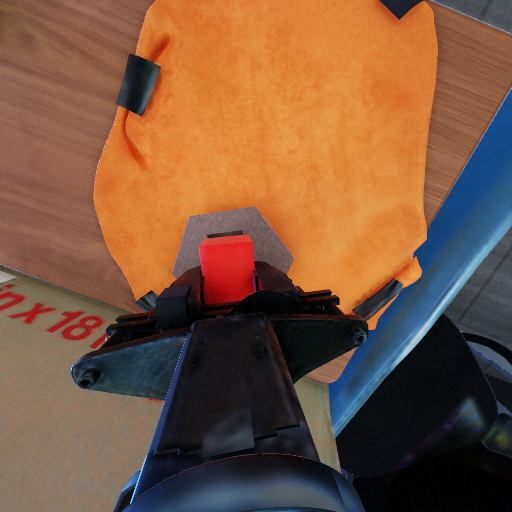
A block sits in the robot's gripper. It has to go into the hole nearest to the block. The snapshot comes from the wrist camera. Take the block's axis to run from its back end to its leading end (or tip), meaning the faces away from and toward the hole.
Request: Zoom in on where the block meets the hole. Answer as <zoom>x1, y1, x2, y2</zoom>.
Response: <zoom>150, 180, 300, 330</zoom>
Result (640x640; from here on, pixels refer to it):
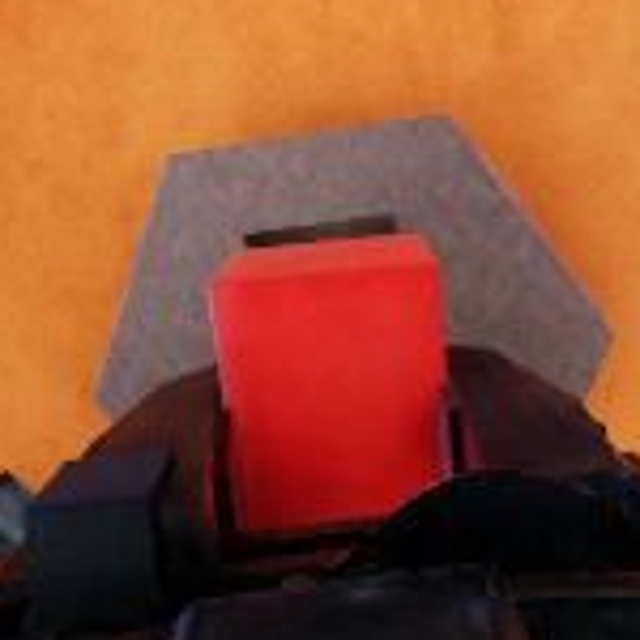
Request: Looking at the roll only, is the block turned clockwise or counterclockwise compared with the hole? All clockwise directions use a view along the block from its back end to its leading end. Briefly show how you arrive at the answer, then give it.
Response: Across its leading end, its midline runs from (260, 422) to (434, 402)
Matched to the hole, that would run from (261, 428) to (433, 397)
So it's rolled about 4° clockwise
Answer: clockwise
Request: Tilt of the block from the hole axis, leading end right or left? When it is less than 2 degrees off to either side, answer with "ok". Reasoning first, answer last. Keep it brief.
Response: Leading end at (348, 412)
20 mm back along its center line: (348, 459)
If it were straight, that would be at (321, 459)
The difference has a component of 25.9 px right
At about 6.88 px/mm, that's 25.9 / 6.88 = 3.8 mm
Its back end leans asin(3.8 / 20) = 11° that way, so its leading end points left
Answer: left
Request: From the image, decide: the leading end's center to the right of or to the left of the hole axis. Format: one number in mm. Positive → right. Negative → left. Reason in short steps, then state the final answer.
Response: Leading end at (348, 412), hole at (344, 370)
Gap along the axis ≈ 25.8 mm
Pushed straight in, it lands at (373, 368)
Its miss has a component of 28.8 px right
Scale that way ≈ 5.01 px/mm
Offset = 28.8 / 5.01 = 5.7 mm
Answer: 5.7
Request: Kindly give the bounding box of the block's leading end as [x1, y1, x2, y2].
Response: [235, 232, 447, 579]
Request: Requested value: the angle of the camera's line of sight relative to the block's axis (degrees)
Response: 20
